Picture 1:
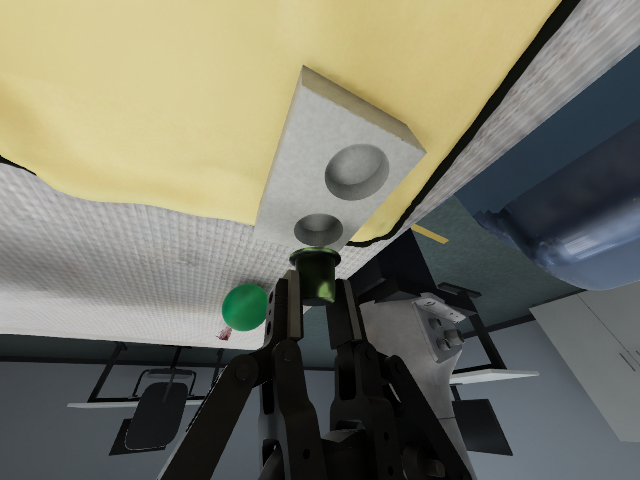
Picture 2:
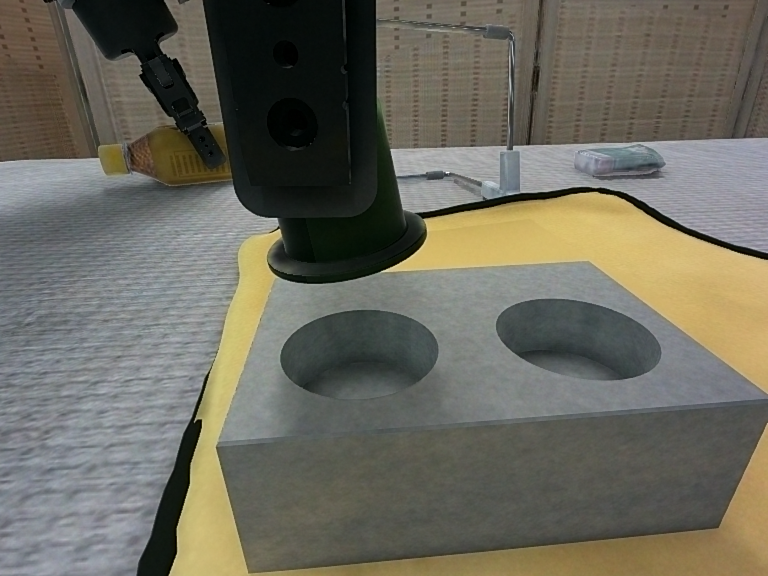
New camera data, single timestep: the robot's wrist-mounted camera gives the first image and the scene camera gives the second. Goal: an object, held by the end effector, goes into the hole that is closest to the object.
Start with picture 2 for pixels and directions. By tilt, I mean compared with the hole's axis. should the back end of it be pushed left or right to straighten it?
right
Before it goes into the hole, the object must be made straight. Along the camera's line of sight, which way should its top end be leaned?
Away from the camera
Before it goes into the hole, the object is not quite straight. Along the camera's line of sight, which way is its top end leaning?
Toward the camera
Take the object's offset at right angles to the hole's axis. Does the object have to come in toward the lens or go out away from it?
in
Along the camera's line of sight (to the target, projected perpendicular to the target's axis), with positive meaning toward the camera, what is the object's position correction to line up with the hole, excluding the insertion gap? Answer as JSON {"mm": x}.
{"mm": 3}
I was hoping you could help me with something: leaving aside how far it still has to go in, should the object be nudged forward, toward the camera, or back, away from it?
forward
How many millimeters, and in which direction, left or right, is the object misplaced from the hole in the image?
1 mm, left
